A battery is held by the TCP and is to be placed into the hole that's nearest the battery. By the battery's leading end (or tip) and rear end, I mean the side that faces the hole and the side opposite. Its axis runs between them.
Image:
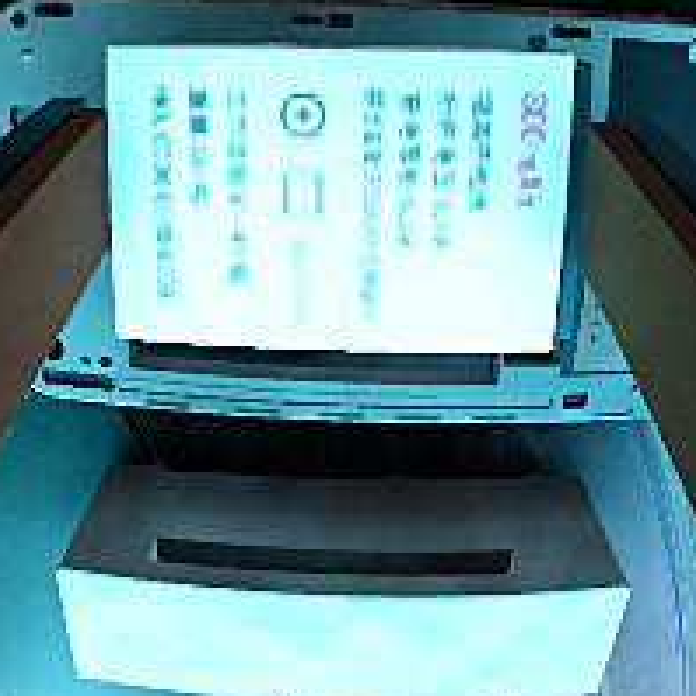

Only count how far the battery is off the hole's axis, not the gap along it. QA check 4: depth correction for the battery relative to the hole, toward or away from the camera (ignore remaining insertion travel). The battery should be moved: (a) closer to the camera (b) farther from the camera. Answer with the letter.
b
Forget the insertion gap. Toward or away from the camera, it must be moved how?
Away from the camera
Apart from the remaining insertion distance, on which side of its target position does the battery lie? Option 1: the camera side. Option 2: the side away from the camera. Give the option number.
1
